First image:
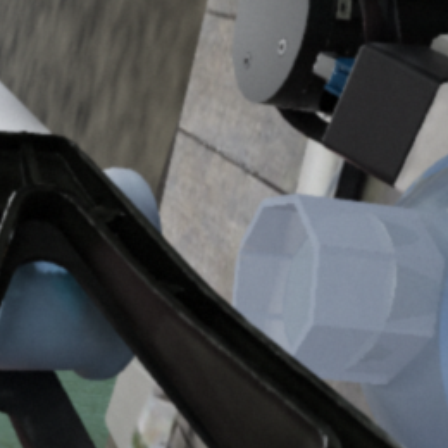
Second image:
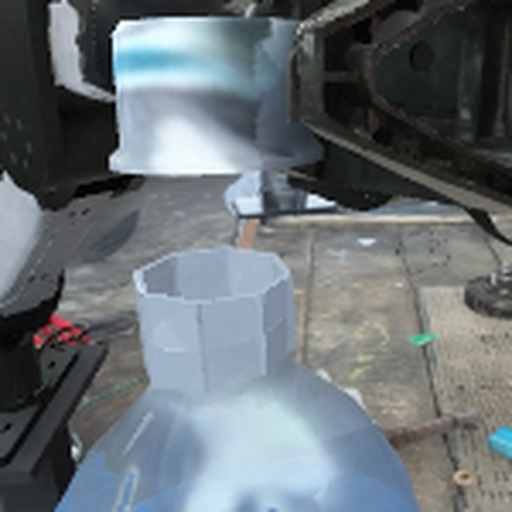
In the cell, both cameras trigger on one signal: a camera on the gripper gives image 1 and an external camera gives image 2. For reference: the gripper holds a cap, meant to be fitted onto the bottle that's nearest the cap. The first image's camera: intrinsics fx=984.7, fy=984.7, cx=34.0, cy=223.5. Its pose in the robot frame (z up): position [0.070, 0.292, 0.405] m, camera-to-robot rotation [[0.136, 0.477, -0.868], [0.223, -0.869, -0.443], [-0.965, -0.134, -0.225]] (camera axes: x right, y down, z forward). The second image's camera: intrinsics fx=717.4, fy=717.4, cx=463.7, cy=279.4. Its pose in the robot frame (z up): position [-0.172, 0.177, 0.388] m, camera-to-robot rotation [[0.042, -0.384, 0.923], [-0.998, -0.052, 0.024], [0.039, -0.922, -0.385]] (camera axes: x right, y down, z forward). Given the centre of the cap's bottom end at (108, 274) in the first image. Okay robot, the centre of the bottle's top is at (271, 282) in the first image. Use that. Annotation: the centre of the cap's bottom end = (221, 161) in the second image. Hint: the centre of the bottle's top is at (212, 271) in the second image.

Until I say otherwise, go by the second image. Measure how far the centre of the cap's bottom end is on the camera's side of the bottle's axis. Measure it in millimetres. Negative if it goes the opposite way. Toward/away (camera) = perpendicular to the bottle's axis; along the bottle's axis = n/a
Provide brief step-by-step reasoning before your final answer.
The second image: leading end at (221, 161), bottle at (212, 271)
The first image: leading end at (108, 274), bottle at (271, 282)
Let g be the gap along the axis, d the offset away from the second image's camera, and s the offset to the right in the second image
s ≈ 3.2 mm
In the second image it looks 17.8 mm out along the axis: 0.93 g + 0.37 d = 17.8
In the first image it looks 24.5 mm out along the axis: 0.89 g - 0.45 d + 0.05 s = 24.5
Solving: g = 22.8 mm, d = -9.1 mm
So: +9.1
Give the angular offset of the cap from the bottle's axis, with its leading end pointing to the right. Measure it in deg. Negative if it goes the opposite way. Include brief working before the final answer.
Leading end at (221, 161)
20 mm back along its center line: (206, 33)
If it were straight, that would be at (209, 33)
The difference has a component of 2.3 px to the left
At about 6.81 px/mm, that's 2.3 / 6.81 = 0.3 mm
Its tail end leans asin(0.3 / 20) = 1° that way, so its leading end points to the right
So: +1
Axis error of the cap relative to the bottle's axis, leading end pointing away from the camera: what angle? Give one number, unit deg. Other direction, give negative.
-8
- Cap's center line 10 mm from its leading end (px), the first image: (48, 266)
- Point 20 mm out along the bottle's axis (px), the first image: (146, 265)
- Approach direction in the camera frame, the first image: [0.97, 0.13, 0.22]
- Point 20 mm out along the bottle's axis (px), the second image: (201, 165)
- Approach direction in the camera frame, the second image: [-0.04, 0.92, 0.39]
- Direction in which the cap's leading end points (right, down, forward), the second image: [0.02, 0.96, 0.27]
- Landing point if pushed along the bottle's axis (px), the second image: (233, 288)
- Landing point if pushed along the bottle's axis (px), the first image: (242, 291)
